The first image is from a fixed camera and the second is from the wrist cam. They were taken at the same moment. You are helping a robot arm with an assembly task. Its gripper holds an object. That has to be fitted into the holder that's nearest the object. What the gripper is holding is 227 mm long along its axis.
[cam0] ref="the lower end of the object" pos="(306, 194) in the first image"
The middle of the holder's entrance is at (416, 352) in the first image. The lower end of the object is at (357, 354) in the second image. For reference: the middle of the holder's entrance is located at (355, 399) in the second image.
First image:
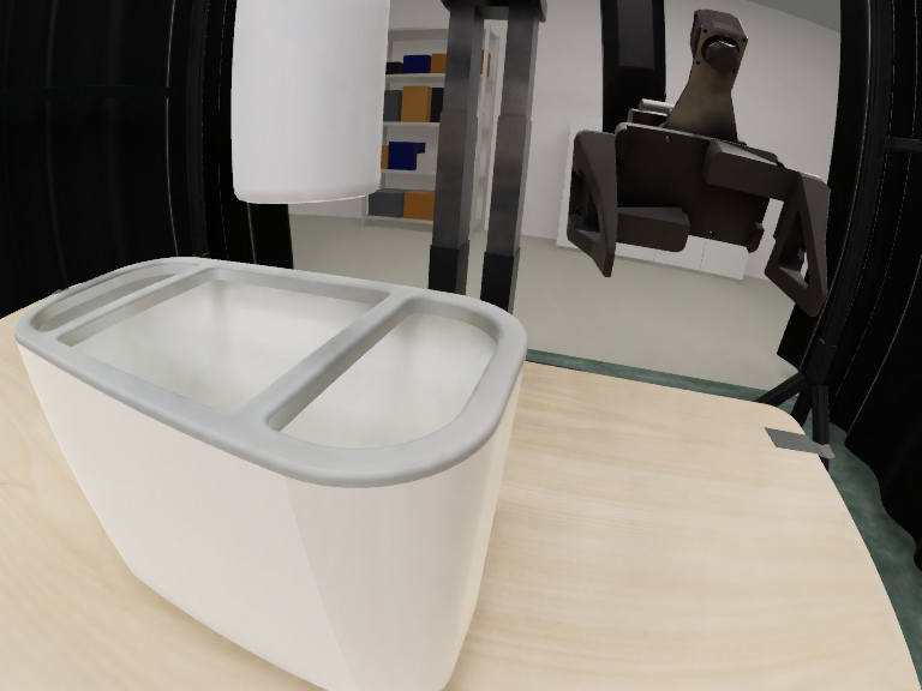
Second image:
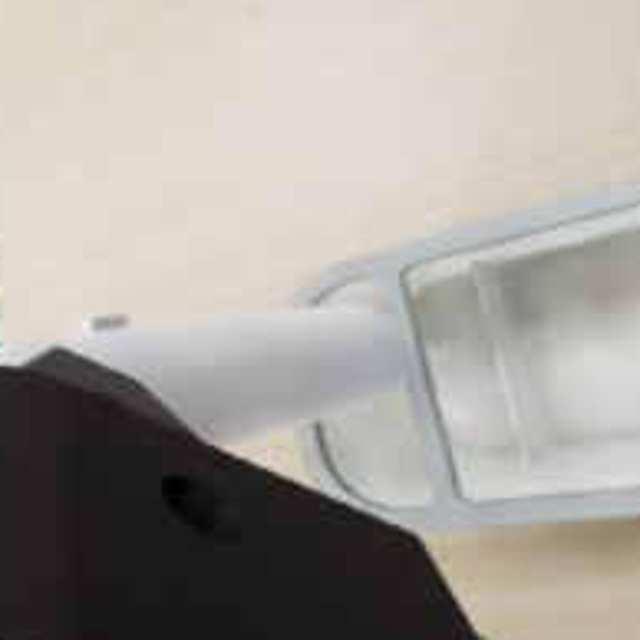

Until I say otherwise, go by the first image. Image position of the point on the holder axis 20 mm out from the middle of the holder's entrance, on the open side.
(420, 255)
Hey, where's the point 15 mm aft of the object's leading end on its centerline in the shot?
(307, 105)
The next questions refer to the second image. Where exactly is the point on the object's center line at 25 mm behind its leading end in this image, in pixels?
(316, 362)
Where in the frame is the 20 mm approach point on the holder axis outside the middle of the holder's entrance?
(326, 407)
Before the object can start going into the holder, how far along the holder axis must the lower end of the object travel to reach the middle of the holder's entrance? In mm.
31.6 mm
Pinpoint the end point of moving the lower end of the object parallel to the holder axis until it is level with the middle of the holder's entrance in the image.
(402, 344)
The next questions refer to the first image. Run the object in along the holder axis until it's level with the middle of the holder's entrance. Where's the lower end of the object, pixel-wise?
(314, 362)
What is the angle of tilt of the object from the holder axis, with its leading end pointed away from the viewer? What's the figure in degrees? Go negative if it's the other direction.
0
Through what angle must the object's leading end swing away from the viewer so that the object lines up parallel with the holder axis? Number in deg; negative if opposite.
0
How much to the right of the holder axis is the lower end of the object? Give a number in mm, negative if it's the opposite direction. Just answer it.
-20.0
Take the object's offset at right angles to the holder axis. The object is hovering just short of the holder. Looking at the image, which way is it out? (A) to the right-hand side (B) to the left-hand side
B
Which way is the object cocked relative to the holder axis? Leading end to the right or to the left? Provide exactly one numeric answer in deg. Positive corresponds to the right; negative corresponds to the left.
1
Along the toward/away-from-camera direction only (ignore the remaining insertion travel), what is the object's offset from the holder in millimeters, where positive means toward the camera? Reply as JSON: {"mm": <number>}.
{"mm": 3.2}
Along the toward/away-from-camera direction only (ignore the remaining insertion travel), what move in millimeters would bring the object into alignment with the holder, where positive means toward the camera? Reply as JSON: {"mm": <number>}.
{"mm": -3.2}
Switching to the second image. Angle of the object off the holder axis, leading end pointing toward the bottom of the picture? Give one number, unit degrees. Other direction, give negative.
0
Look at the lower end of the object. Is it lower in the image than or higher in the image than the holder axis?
Higher
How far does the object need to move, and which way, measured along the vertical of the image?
11.2 mm toward the bottom
